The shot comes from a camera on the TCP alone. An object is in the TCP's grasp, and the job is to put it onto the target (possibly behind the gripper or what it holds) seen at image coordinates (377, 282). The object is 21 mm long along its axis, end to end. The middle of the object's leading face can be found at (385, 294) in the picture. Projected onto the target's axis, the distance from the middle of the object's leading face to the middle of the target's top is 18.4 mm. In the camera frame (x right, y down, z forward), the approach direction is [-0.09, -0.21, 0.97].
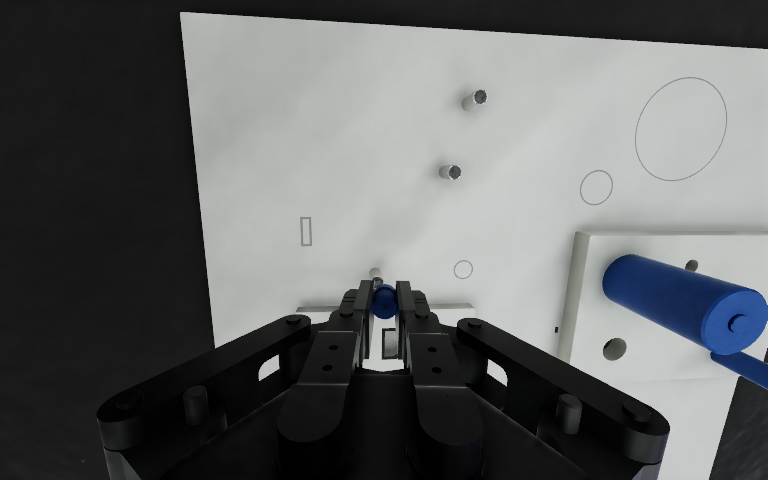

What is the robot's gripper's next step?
Tilt the object's rear end 6° to the right, pivoting on its leading end. Shift the object 3 mm to the left and 1 mm nearer to the camera. Then slide it straight on.
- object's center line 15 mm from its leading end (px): (384, 307)
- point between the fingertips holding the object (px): (384, 304)
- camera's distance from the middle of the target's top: 18.5 cm
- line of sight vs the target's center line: 20°
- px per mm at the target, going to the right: 1.7
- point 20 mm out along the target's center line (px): (380, 295)
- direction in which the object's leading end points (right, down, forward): [0.01, -0.22, 0.98]
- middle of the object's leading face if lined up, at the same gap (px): (379, 294)
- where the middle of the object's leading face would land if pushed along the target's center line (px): (382, 282)
